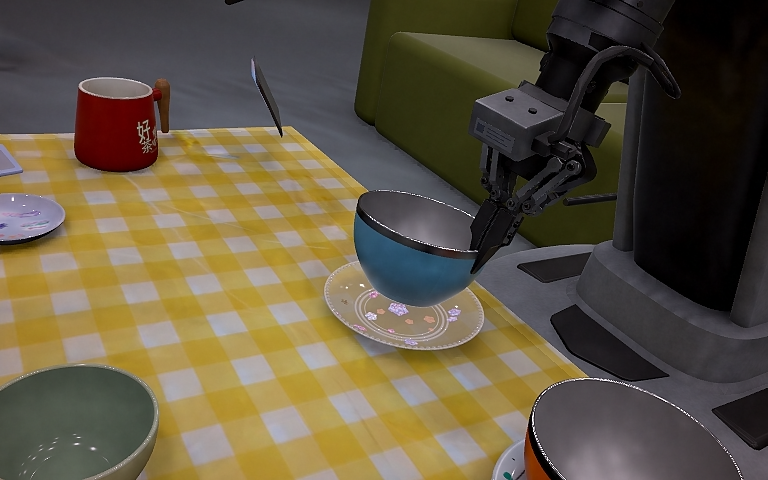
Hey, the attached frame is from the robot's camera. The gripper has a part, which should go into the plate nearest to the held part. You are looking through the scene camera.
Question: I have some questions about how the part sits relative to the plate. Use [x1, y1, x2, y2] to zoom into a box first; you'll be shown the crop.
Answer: [230, 170, 540, 480]
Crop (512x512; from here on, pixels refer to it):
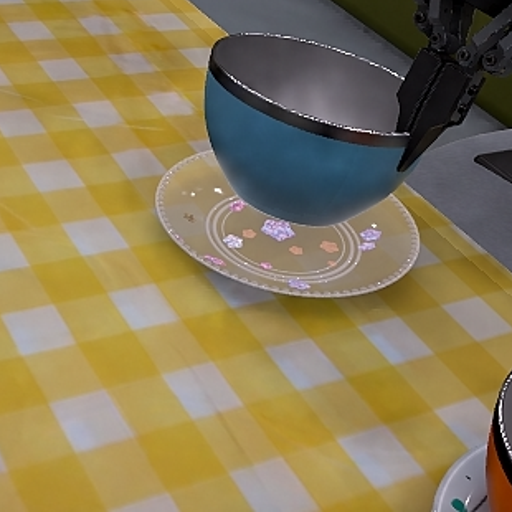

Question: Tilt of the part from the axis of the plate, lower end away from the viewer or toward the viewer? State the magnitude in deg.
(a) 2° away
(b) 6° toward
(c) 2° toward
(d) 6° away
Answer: b

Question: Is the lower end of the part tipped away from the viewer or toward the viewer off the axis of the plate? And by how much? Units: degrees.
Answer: 6° toward

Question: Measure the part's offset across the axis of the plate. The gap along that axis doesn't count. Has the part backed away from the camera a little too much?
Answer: Yes

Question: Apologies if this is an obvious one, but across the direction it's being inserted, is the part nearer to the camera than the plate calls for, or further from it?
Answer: further

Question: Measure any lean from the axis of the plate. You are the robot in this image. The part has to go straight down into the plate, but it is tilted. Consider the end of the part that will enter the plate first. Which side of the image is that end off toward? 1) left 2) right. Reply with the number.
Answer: 1

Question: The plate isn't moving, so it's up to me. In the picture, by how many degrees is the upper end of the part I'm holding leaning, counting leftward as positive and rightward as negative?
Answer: -5°
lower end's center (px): (288,194)
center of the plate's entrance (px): (288,213)
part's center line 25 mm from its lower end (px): (302,153)
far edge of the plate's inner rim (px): (301,153)
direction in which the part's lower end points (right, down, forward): [-0.27, 0.89, 0.36]
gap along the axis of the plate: 7 mm
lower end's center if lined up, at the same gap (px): (291,201)
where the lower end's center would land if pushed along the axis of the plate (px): (286,206)
